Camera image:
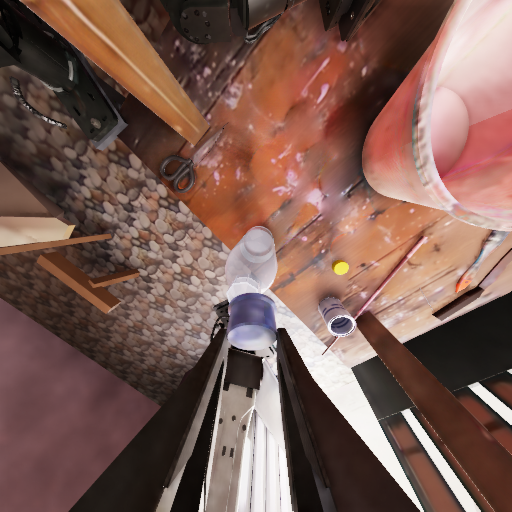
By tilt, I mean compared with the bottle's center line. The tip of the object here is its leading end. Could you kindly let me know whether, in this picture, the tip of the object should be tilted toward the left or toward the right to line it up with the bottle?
The tip should be tilted toward the right.

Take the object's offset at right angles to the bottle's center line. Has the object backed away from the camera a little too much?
No

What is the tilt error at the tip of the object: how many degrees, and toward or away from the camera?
15° toward the camera

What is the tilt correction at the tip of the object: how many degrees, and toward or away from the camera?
15° away from the camera

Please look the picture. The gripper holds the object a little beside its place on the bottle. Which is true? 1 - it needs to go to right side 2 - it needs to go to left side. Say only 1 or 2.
2

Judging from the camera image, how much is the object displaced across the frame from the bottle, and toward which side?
8.7 mm toward the right

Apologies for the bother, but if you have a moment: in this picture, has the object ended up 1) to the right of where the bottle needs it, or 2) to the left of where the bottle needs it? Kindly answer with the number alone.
1
